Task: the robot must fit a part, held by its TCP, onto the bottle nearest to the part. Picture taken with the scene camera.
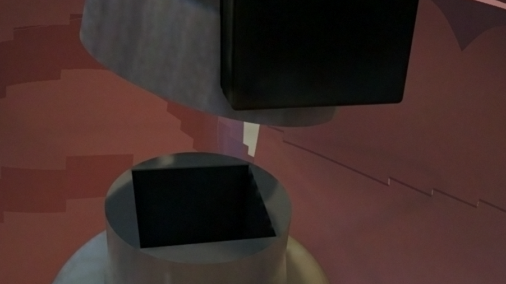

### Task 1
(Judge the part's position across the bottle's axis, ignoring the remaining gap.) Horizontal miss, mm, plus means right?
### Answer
1.6 mm
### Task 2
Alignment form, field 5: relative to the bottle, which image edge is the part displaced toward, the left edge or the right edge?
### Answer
Right edge
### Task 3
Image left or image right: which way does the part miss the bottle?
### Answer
Image right
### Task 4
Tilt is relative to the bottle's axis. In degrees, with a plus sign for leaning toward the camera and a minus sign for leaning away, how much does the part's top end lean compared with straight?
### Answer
-5.9°
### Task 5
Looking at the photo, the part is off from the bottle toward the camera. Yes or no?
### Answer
No
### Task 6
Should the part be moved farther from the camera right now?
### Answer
No
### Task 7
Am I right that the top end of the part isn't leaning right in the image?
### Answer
No
